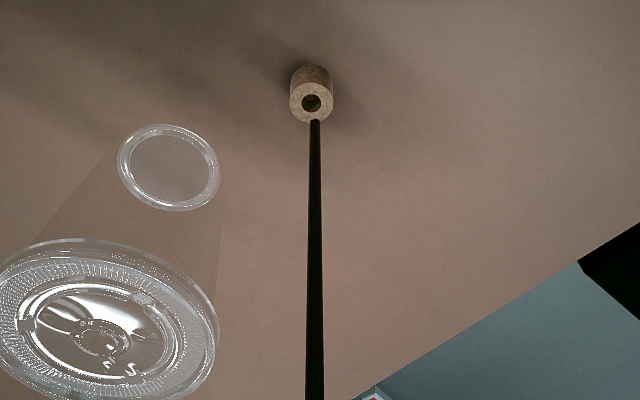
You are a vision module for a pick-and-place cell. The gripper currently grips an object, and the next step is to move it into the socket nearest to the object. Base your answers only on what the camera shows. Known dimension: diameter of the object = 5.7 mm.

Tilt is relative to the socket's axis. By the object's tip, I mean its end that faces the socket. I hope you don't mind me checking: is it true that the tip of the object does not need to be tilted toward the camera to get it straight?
Yes
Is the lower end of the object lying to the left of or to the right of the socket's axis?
Right
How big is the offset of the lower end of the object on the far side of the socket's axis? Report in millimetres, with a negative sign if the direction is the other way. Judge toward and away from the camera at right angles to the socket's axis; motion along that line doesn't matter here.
4
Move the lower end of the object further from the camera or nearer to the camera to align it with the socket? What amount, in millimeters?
4 mm nearer
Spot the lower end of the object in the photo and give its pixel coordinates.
[314, 123]
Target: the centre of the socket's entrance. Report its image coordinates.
[311, 103]
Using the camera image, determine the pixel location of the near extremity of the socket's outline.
[311, 94]
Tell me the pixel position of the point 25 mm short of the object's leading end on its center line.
[314, 148]
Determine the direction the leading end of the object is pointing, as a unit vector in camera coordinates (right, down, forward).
[-0.01, -0.61, 0.79]
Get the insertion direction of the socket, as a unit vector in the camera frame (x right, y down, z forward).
[-0.01, -0.58, 0.81]
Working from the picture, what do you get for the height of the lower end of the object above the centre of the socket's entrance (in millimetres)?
15
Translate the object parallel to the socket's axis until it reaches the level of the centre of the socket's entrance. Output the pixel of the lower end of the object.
[314, 110]
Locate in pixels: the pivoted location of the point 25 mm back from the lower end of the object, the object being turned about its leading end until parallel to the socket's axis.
[314, 146]
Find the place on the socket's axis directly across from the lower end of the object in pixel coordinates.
[311, 116]
